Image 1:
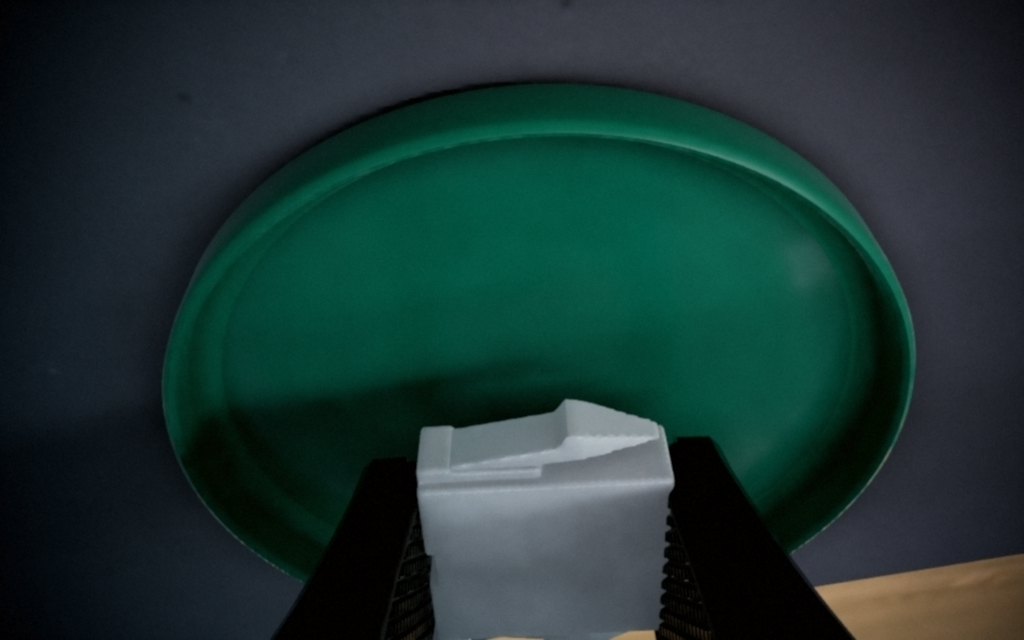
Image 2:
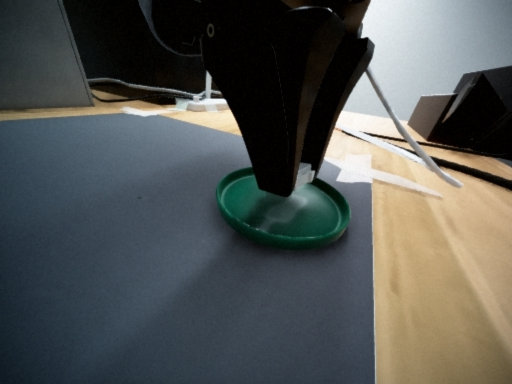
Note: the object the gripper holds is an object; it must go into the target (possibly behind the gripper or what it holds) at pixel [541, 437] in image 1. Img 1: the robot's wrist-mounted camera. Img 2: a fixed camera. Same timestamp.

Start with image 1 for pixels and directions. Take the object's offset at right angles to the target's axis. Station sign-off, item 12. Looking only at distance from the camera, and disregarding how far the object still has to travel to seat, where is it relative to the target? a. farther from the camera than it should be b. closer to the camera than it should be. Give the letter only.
a
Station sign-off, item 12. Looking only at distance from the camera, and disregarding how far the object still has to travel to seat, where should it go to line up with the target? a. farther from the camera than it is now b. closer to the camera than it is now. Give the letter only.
b
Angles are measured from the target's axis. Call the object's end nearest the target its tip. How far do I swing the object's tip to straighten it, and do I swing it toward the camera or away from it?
12°, toward the camera
